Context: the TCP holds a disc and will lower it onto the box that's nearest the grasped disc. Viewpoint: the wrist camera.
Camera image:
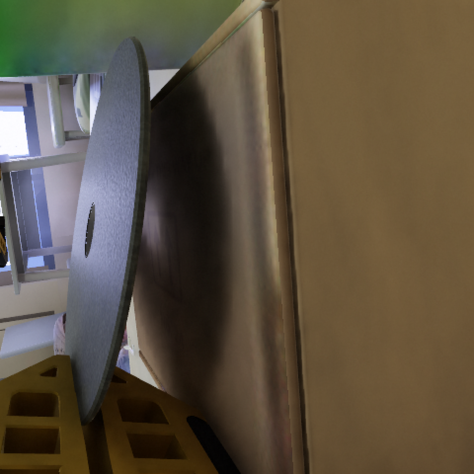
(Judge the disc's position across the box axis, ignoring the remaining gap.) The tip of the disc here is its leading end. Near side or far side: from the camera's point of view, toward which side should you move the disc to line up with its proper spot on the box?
Near side
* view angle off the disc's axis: 81°
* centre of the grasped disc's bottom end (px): (98, 231)
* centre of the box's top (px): (163, 272)
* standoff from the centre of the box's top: 16.1 mm

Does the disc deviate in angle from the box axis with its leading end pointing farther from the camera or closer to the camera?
farther
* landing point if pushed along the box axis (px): (152, 224)
